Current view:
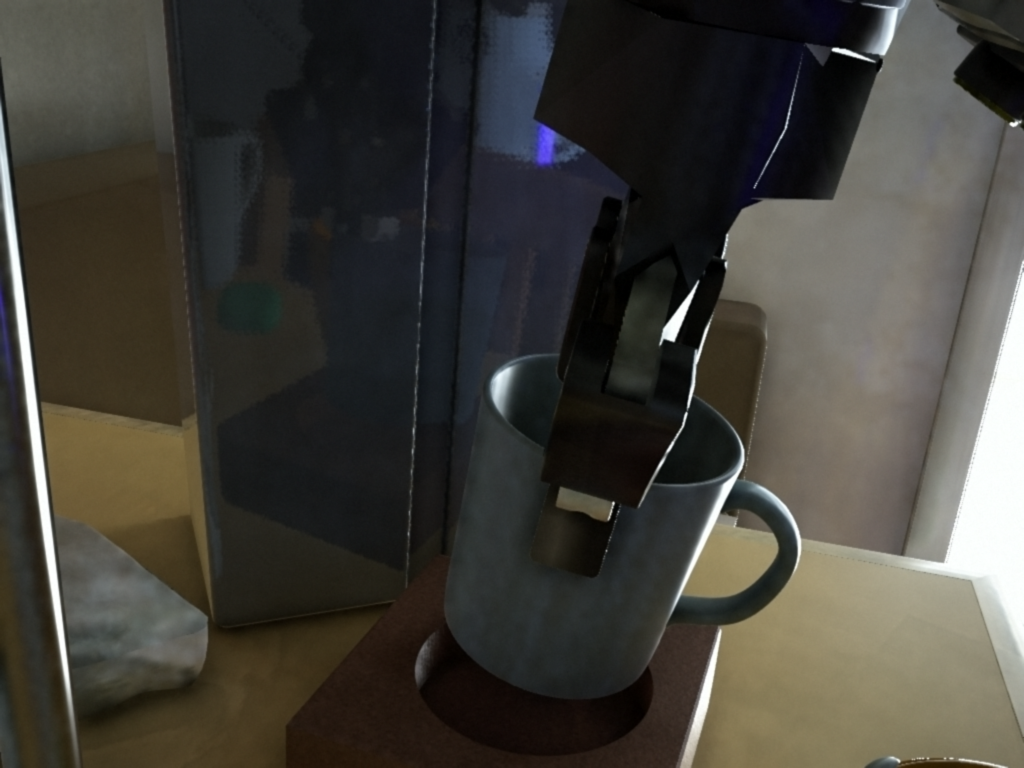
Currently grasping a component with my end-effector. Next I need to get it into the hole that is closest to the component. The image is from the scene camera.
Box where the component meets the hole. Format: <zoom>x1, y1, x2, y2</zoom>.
<zoom>300, 288, 780, 768</zoom>
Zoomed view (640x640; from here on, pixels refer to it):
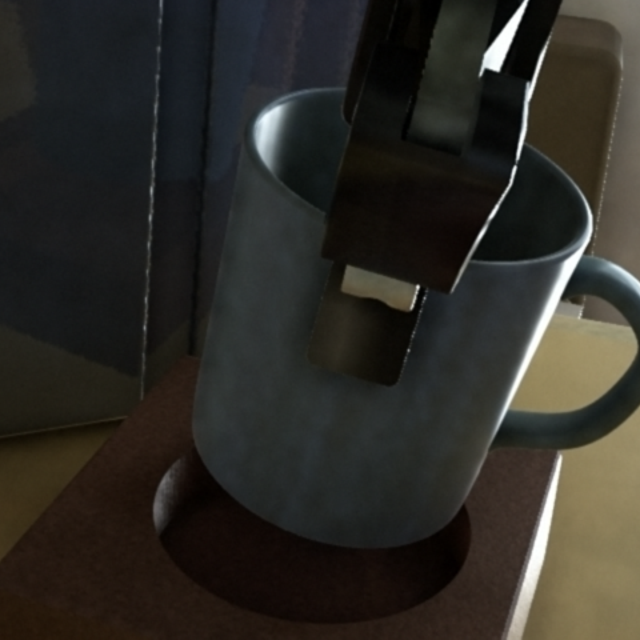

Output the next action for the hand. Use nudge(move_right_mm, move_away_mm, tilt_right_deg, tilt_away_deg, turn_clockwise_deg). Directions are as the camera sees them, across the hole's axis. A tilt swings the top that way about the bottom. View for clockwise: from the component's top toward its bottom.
nudge(-2.9, -13.9, -10, 4, 0)
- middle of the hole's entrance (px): (312, 511)
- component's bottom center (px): (329, 446)
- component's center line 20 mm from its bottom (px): (348, 388)
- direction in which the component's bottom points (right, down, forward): [-0.23, 0.88, 0.42]
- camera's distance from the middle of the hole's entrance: 37.4 cm
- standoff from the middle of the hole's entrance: 11.7 mm
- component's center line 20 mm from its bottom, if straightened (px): (335, 383)
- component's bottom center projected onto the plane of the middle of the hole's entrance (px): (326, 482)
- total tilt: 10 degrees
